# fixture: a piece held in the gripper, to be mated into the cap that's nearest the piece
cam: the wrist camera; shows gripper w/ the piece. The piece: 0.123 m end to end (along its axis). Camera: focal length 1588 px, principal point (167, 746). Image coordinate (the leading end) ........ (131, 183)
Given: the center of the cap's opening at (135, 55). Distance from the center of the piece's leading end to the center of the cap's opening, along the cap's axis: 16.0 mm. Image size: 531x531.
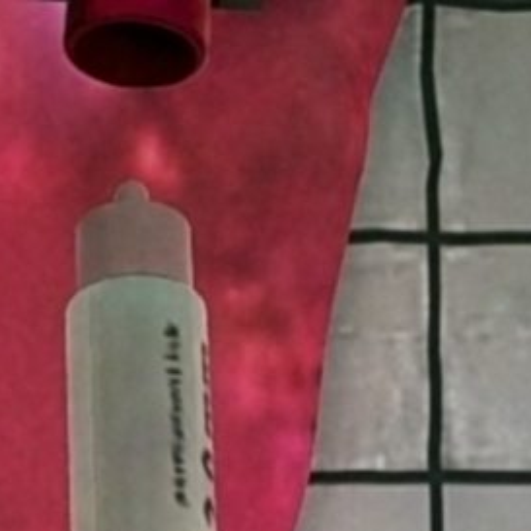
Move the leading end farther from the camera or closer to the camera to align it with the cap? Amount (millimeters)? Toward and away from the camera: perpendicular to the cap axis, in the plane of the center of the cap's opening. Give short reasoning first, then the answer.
Leading end at (131, 183), cap at (135, 55)
Gap along the axis ≈ 16.0 mm
Pushed straight in, it lands at (138, 44)
Its miss has a component of 11.0 px closer to the camera
Scale that way ≈ 4.71 px/mm
Offset = 11.0 / 4.71 = 2.3 mm
Answer: 2.3 mm farther
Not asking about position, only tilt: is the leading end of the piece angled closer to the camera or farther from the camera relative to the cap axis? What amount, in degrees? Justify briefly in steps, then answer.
If it were straight, the piece would be seen about 65° from end-on
It's seen about 57° from end-on
Its rear end leans 65 - 57 = 8° closer to the camera, so its leading end points farther from the camera
Answer: 8° farther
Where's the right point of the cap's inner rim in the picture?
(196, 59)
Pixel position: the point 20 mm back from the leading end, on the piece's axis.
(137, 349)
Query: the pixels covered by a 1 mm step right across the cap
8.9
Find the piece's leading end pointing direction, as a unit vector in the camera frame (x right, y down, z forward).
[-0.04, -0.97, 0.23]
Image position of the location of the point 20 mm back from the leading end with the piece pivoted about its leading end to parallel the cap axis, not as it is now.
(121, 359)
